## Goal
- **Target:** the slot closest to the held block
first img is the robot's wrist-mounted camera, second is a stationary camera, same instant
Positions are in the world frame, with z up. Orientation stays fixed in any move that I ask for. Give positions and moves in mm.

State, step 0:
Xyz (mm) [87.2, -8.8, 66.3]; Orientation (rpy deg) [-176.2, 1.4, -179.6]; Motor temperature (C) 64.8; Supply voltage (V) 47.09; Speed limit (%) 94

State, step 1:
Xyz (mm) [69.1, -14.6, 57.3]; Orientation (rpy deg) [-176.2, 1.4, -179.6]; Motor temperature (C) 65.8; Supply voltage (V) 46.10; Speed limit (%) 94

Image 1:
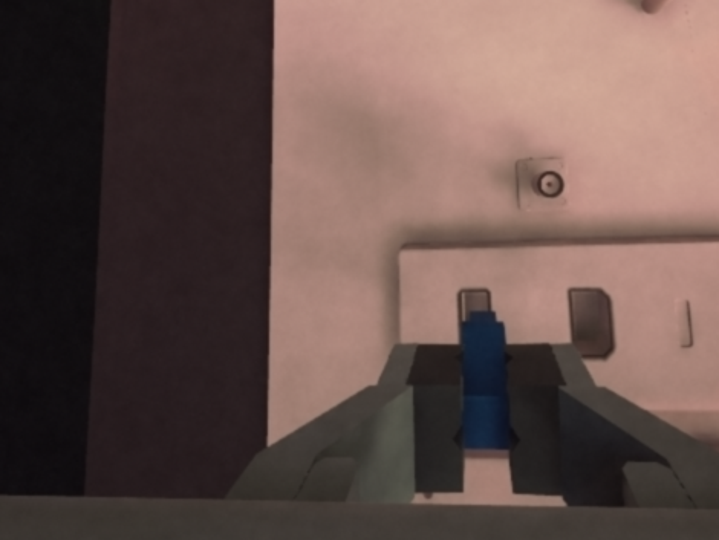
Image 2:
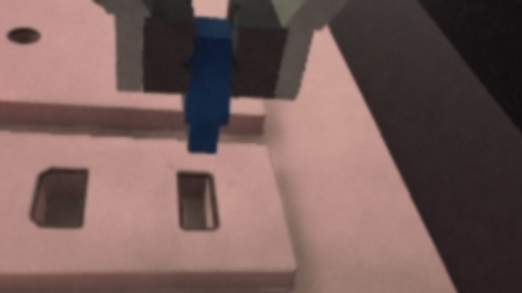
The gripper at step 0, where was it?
[87.2, -8.8, 66.3]

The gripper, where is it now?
[69.1, -14.6, 57.3]
